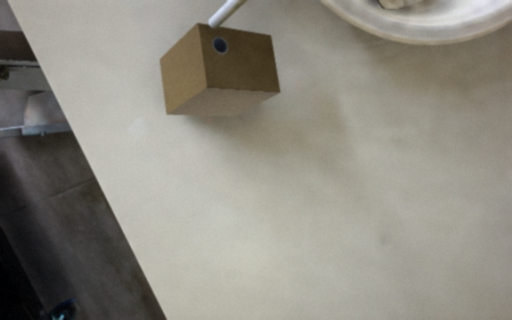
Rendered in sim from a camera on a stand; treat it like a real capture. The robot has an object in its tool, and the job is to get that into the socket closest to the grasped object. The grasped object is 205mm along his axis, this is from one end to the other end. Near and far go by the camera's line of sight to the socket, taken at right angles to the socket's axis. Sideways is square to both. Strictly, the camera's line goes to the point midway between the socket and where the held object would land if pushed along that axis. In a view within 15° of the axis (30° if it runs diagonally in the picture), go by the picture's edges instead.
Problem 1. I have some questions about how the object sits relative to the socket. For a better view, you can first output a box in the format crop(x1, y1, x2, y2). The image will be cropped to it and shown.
crop(150, 0, 250, 100)
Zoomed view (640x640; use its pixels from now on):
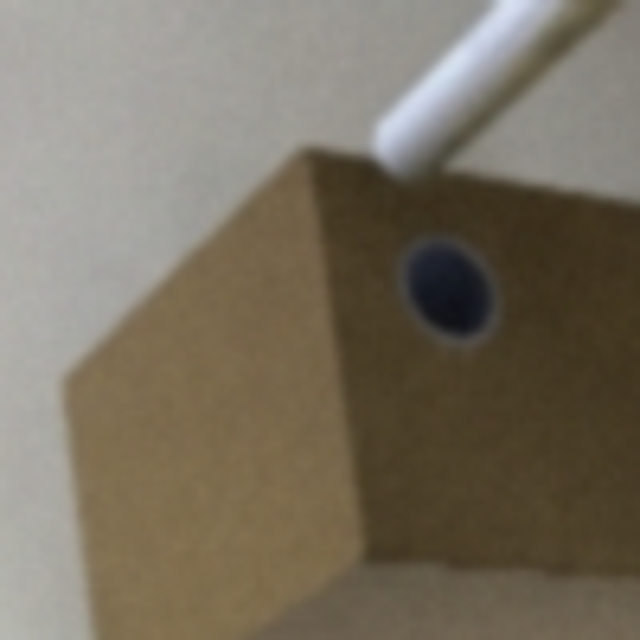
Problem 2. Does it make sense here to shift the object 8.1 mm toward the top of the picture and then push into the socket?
No. That move goes the wrong way. Tilt the object's back end 3.7° further from the camera, pivoting on its leading end. Move the object 8.1 mm toward the bottom of the picture. Then guide it straight in.
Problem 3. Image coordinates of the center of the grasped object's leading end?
(406, 150)
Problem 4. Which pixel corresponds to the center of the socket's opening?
(449, 290)
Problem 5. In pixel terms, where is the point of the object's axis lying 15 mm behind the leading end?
(525, 38)
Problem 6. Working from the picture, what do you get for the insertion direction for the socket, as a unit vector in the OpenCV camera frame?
[-0.58, 0.20, 0.79]
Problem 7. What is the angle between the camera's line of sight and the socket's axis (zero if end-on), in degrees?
40.7°
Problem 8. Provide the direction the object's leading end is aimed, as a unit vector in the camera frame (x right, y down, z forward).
[-0.54, 0.16, 0.83]
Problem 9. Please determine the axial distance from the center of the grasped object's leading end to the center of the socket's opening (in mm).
4.9 mm
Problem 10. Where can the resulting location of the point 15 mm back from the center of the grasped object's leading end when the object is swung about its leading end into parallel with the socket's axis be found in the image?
(536, 31)
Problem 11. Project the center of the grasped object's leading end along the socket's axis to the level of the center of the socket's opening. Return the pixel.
(367, 185)
